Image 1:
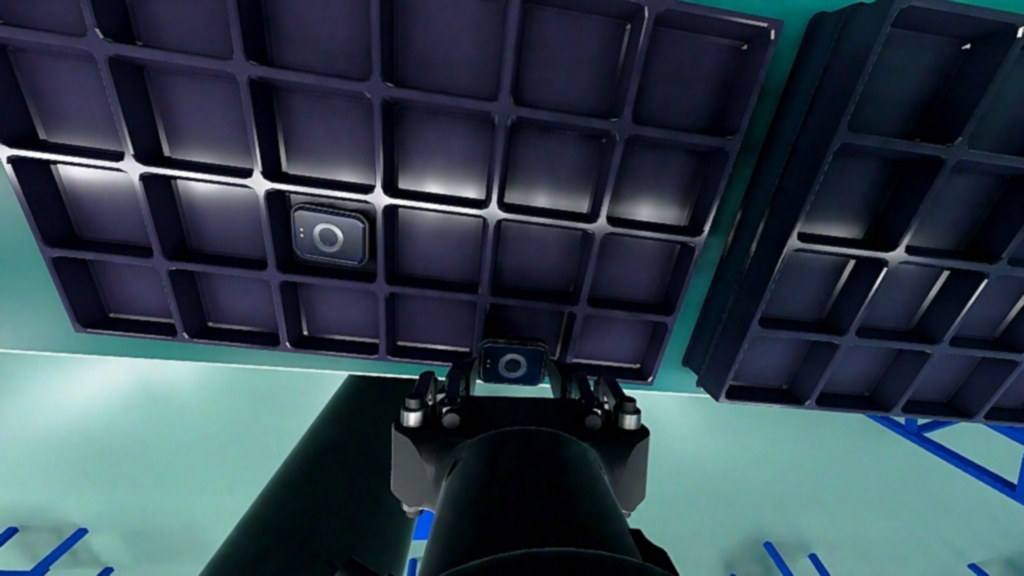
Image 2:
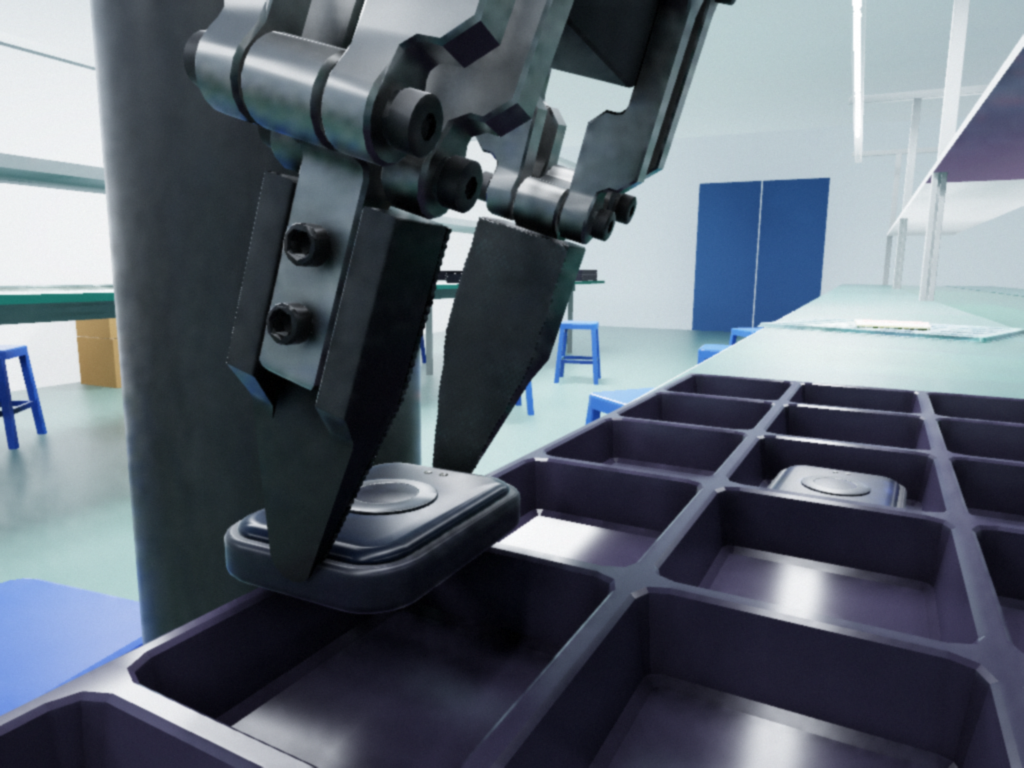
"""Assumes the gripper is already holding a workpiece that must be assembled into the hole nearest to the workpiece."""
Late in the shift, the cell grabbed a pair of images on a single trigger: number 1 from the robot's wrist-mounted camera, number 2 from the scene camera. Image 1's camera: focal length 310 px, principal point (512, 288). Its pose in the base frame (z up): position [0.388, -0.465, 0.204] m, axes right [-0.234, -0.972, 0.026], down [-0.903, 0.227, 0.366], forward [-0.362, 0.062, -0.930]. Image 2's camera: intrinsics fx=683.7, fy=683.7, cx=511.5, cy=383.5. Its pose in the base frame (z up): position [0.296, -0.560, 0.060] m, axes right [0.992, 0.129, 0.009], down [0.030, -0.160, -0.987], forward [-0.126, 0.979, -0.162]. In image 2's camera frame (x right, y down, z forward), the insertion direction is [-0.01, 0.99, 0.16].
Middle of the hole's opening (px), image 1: (527, 340)
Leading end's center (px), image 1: (512, 357)
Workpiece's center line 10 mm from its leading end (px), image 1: (512, 365)
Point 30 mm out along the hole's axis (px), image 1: (530, 364)
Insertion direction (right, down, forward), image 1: [-0.03, -0.37, 0.93]
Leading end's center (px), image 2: (386, 545)
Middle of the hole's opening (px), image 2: (402, 617)
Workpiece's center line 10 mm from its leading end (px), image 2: (385, 495)
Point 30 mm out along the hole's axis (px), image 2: (399, 450)
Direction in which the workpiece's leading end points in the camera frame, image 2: [-0.01, 0.99, 0.16]
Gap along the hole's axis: 7.3 mm
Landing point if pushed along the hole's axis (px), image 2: (387, 581)
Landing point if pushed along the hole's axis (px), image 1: (512, 352)

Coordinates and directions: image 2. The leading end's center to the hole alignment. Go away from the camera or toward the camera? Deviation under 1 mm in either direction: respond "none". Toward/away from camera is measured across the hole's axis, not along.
Toward

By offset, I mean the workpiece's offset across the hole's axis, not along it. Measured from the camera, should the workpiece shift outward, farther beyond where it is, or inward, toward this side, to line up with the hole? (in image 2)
Inward

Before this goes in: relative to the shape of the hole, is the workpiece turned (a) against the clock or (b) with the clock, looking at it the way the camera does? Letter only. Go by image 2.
a

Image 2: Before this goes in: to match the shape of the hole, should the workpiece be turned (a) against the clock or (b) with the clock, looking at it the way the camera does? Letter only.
b
